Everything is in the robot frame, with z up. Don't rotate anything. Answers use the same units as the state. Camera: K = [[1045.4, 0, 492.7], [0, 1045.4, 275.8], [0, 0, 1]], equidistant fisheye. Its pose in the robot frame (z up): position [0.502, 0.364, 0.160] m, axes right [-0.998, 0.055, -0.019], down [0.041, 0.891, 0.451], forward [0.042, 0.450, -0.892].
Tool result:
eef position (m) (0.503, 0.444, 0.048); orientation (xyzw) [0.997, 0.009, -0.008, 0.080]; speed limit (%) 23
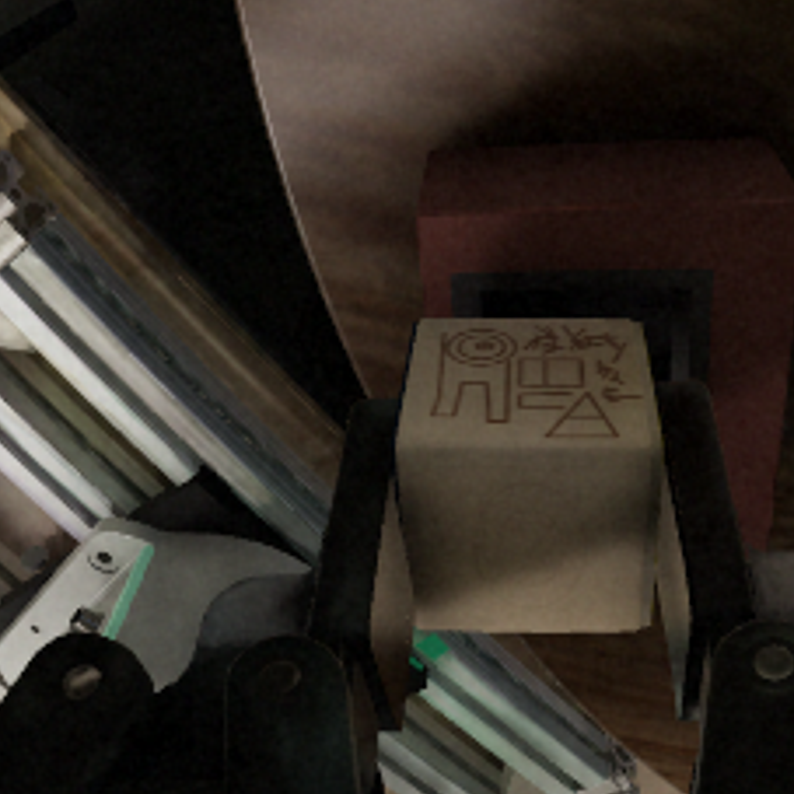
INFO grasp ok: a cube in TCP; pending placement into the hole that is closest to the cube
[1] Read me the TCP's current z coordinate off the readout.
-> 0.048 m
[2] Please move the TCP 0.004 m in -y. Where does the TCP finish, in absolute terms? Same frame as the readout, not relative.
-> (0.503, 0.440, 0.048)
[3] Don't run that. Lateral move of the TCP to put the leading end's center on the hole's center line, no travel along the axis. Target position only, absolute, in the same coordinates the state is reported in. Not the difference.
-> (0.495, 0.446, 0.048)
